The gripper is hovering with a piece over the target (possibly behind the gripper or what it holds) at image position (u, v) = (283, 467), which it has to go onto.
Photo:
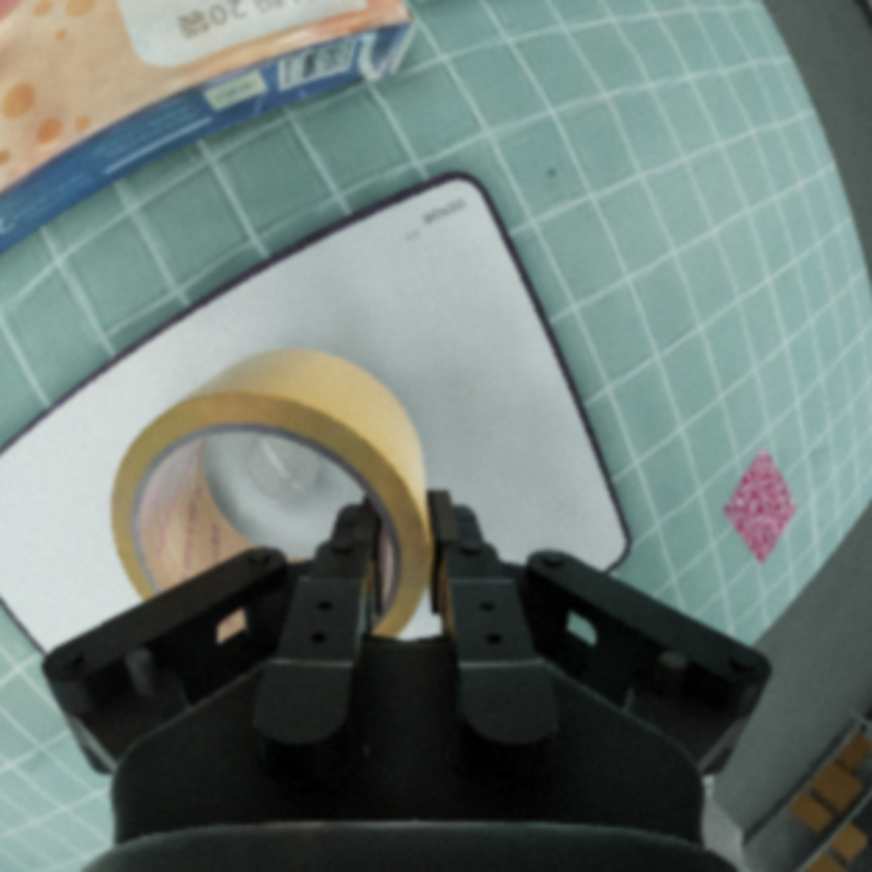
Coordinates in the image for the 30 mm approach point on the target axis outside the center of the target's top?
[284, 489]
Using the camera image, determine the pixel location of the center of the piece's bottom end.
[296, 474]
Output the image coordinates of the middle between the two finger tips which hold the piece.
[407, 528]
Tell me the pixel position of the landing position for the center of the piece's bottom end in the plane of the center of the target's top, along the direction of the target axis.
[295, 465]
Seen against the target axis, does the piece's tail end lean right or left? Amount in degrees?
14 degrees left
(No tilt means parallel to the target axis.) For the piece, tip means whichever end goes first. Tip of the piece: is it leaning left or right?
Right.
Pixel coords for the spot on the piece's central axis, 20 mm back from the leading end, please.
[285, 499]
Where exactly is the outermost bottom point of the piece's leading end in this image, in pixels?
[310, 578]
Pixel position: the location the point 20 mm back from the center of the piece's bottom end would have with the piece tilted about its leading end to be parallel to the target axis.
[299, 490]
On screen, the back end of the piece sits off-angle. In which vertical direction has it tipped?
Down
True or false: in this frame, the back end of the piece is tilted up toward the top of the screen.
False
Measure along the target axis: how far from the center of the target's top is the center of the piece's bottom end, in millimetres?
Can't tell exactly from nearly end-on: roughly 10 to 32 mm. A look from the side would help.
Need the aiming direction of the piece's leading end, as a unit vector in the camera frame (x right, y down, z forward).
[-0.06, -0.39, 0.92]
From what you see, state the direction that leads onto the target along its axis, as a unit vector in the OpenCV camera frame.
[-0.30, -0.24, 0.92]
